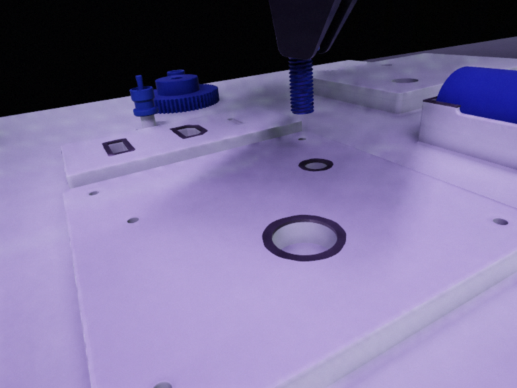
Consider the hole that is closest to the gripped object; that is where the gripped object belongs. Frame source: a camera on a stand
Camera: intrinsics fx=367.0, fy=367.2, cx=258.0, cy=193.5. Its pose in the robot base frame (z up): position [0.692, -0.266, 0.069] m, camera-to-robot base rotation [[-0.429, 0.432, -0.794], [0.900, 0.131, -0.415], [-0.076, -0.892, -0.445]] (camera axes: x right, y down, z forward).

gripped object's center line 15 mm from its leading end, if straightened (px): (301, 67)
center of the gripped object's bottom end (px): (302, 111)
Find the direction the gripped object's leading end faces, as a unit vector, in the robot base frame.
[-0.01, 0.01, -1.00]
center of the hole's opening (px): (315, 164)
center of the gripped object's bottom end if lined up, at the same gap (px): (315, 111)
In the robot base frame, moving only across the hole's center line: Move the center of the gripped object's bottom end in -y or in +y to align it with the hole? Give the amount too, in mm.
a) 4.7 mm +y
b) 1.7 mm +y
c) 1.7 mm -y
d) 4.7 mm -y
a
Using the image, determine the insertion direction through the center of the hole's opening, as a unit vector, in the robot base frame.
[0.00, 0.00, -1.00]
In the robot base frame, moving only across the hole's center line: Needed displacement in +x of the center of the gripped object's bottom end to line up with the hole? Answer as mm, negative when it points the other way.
-0.5
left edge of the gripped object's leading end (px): (290, 112)
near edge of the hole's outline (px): (316, 169)
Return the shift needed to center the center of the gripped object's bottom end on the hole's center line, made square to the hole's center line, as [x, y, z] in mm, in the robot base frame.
[-0.5, 4.7, 0.0]
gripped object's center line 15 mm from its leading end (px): (300, 67)
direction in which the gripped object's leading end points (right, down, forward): [0.09, 0.89, 0.45]
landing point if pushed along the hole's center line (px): (303, 163)
